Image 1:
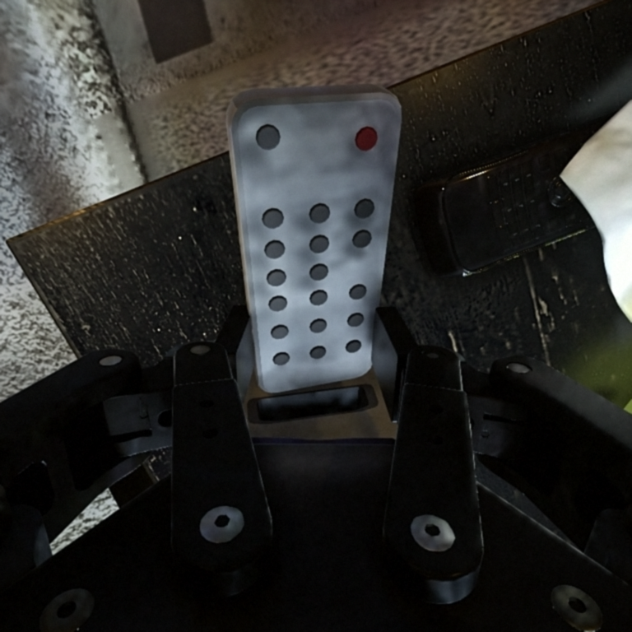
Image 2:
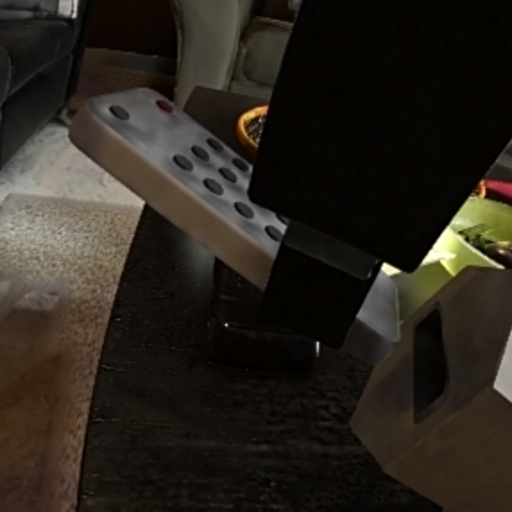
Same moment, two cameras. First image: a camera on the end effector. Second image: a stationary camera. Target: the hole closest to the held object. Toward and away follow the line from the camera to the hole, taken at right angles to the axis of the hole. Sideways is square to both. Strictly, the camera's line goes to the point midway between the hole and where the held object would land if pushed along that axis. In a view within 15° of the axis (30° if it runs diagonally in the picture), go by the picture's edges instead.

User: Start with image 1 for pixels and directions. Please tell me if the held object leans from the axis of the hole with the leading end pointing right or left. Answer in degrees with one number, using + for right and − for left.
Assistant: 0
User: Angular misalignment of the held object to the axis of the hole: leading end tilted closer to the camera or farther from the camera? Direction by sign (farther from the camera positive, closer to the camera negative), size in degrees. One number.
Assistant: -2
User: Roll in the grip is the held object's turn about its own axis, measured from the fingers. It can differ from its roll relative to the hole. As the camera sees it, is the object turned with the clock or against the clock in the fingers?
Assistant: against
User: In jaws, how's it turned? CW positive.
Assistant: -14°
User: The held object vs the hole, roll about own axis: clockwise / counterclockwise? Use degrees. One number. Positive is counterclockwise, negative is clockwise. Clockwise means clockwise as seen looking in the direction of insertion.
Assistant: 5
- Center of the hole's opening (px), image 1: [313, 403]
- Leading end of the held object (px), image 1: [314, 377]
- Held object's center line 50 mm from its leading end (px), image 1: [314, 266]
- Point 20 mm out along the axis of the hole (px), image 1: [312, 369]
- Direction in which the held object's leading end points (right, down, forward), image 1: [-0.01, 0.79, 0.62]
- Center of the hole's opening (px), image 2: [429, 354]
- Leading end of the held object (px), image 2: [390, 323]
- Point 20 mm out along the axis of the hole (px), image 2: [377, 313]
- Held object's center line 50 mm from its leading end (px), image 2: [247, 214]
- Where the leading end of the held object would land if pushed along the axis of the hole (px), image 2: [428, 354]
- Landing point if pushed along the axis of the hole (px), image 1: [314, 402]
